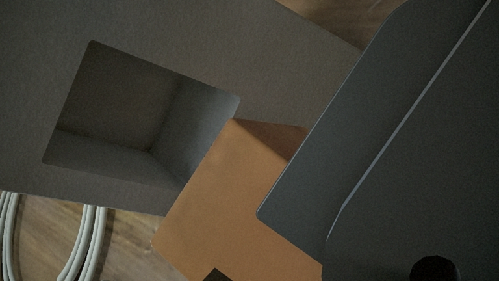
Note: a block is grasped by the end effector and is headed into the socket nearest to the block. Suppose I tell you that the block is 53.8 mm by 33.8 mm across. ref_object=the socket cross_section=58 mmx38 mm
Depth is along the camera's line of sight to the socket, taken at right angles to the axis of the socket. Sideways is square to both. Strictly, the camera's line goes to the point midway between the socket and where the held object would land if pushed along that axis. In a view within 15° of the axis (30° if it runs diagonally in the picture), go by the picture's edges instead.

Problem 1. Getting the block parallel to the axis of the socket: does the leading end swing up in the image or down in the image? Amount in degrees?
2° down
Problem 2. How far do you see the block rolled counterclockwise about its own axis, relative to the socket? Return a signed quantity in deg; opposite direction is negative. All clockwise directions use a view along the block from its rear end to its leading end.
-1
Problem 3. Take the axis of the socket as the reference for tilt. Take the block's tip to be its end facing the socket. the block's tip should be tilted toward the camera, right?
no
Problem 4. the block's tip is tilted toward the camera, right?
yes
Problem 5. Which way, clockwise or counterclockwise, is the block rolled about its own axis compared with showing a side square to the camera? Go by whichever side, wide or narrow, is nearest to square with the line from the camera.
Counterclockwise
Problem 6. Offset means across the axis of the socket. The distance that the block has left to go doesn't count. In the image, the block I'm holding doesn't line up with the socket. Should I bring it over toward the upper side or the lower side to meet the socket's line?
lower
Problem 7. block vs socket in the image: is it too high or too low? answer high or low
high
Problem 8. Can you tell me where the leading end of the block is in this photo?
(236,175)
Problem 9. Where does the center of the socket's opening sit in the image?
(150,127)
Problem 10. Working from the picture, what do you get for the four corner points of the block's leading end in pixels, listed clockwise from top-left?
(227,114), (303,125), (242,215), (145,242)
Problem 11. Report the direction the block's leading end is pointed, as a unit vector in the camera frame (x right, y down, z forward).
[-0.75, -0.58, 0.32]
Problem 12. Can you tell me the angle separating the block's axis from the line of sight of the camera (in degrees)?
72
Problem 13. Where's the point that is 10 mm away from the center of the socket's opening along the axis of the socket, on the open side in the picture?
(165,138)
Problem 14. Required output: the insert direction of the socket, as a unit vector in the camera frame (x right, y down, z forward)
[-0.57, -0.37, 0.73]
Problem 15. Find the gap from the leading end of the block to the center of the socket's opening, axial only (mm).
44.0
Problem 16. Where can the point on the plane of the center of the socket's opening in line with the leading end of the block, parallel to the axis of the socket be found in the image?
(158,117)
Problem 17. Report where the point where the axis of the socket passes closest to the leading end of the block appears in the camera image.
(226,187)
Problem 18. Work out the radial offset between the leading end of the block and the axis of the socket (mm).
3.9
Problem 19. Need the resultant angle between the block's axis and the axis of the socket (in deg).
29
